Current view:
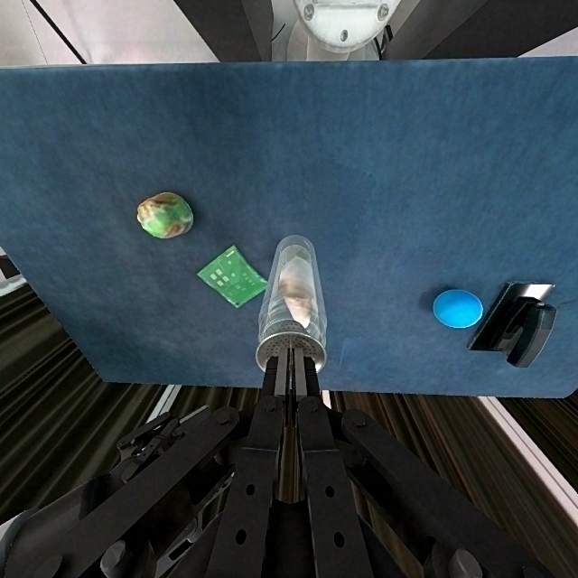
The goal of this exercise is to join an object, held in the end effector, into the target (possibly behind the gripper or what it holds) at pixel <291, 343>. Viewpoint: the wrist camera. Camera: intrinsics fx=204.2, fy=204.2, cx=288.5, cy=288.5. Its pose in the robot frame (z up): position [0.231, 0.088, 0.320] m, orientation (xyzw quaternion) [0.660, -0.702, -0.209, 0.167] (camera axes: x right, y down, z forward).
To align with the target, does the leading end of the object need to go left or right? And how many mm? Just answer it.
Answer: 0.7 mm right
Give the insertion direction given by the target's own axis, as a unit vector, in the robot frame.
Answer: [0.00, 0.00, -1.00]
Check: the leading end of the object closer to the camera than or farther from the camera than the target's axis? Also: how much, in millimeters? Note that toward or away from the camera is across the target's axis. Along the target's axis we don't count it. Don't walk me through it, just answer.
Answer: 15.6 mm closer
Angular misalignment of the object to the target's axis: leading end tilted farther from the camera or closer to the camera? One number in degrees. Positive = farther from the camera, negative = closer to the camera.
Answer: 0
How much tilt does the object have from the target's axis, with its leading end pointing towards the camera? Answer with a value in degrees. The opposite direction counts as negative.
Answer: 0
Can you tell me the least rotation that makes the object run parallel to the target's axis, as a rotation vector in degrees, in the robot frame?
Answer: [-1, 0, 0]
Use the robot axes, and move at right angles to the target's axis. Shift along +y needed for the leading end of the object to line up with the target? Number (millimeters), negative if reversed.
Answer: 0.8
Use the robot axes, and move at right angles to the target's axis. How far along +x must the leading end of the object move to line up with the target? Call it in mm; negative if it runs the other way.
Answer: -15.6
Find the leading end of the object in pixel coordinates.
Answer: [291, 330]
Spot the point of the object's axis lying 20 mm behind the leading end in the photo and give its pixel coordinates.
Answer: [291, 350]
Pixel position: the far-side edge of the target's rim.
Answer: [290, 363]
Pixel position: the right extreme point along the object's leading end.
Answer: [305, 330]
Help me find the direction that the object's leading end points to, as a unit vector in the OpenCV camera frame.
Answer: [0.02, -0.51, 0.86]
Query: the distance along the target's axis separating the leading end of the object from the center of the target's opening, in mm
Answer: 1.8
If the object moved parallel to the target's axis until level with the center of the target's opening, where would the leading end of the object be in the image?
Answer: [291, 328]
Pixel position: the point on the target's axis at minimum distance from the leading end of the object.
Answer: [291, 345]
